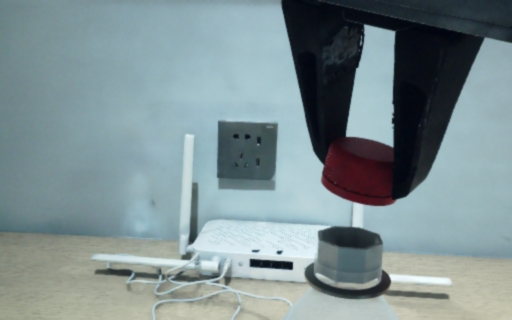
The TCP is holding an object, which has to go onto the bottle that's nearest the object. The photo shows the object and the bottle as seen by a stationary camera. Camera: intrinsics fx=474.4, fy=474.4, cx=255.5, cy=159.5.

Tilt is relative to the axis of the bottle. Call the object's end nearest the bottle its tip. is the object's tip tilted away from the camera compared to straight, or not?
yes
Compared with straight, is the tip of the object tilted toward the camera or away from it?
The tip is tilted 8° away from the camera.
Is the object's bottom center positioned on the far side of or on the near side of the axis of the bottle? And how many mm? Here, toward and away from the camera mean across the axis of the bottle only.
far side, 11.7 mm
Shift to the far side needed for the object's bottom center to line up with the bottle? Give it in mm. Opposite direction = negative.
-11.7
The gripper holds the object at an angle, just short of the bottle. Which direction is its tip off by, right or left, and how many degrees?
Left, 10 degrees
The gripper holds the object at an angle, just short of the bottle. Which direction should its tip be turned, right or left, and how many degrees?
Right, 10 degrees
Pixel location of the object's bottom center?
(358, 187)
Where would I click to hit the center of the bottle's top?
(349, 236)
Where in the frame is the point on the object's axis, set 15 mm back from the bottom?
(368, 153)
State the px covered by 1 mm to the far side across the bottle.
0.9
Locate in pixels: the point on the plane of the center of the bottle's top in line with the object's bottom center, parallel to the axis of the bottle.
(355, 227)
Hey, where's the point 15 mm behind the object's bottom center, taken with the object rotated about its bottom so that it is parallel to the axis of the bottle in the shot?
(361, 151)
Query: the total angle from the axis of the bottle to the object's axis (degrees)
13°
